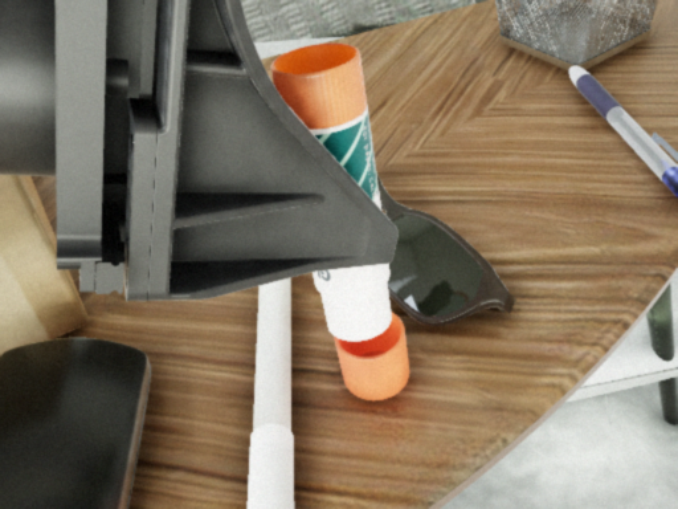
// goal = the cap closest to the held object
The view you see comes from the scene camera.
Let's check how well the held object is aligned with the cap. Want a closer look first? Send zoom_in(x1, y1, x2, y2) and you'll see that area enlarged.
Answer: zoom_in(200, 90, 560, 450)
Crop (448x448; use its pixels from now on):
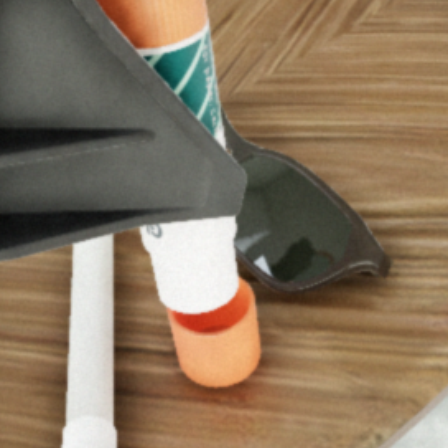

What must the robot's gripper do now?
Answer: Swing the held object's upper end 7° toward the viewer, pivoting on its lower end. Move the held object 0.27 cm to the right and 0.31 cm away from the viewer. Then push it straight in.
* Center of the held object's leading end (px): (198, 286)
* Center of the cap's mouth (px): (210, 302)
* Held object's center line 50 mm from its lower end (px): (173, 137)
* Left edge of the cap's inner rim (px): (170, 309)
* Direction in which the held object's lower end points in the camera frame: [0.15, 0.83, 0.54]
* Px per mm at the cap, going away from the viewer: 2.4
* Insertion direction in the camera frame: [0.15, 0.75, 0.64]
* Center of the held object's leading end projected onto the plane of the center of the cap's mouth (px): (203, 311)
